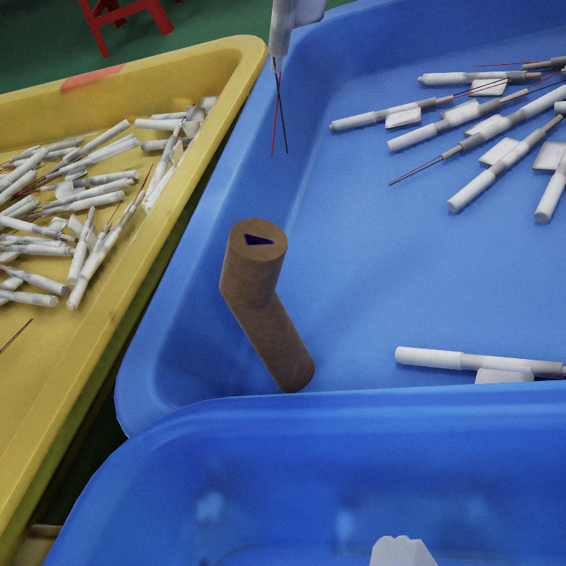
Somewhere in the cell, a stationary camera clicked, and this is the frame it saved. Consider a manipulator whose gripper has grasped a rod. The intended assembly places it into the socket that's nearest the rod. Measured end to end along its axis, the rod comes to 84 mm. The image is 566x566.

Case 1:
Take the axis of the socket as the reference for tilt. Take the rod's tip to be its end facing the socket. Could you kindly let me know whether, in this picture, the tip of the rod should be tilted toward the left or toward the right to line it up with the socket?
The tip should be tilted toward the left.
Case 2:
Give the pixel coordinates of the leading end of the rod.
(279, 155)
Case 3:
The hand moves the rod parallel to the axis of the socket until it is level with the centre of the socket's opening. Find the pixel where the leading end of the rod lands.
(260, 231)
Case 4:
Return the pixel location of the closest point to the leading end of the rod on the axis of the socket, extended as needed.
(277, 162)
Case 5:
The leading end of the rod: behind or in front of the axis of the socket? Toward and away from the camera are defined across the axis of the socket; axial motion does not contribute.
behind
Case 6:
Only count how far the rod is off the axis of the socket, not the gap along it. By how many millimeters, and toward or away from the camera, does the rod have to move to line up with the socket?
3 mm toward the camera.
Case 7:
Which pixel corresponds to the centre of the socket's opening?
(258, 238)
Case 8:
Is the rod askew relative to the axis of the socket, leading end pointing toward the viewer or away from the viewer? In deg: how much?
away, 12°
